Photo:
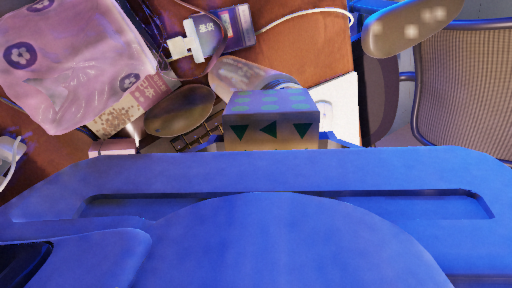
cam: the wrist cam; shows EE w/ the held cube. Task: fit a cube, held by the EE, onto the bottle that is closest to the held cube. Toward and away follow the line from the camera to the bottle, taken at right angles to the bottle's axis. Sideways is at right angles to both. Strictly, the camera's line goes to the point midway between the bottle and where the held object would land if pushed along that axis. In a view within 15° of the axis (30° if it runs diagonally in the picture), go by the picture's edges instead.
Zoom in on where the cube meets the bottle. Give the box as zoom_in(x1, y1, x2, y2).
zoom_in(170, 50, 340, 220)
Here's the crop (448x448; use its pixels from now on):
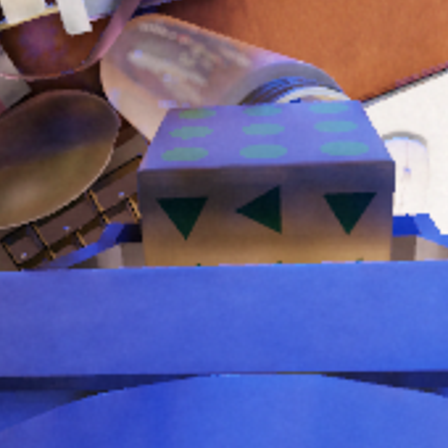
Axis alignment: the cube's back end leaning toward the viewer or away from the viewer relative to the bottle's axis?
toward
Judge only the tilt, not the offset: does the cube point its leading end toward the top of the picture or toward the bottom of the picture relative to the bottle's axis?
up
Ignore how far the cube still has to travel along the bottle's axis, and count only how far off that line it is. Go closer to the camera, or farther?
Farther.
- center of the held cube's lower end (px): [265, 193]
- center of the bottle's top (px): [309, 164]
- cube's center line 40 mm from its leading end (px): [266, 250]
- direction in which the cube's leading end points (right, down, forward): [0.05, -0.44, 0.90]
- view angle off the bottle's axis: 35°
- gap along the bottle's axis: 22.1 mm
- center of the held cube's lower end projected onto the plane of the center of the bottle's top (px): [237, 171]
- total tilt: 25°
